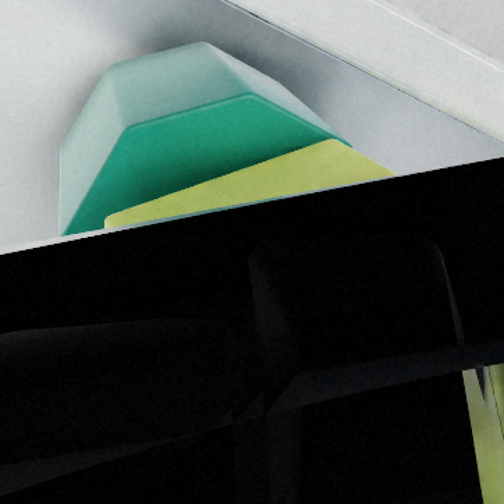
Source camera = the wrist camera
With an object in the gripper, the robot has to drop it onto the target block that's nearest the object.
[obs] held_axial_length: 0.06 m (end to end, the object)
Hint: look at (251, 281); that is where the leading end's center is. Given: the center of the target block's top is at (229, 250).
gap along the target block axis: 2.6 mm
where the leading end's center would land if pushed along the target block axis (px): (246, 272)
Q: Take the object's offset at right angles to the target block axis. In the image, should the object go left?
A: Yes
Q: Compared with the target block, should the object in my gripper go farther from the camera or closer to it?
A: It should go closer to the camera.
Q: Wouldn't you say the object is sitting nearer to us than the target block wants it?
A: No
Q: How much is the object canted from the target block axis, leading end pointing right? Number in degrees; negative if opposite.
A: -8
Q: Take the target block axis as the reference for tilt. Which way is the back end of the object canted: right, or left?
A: It's canted right.
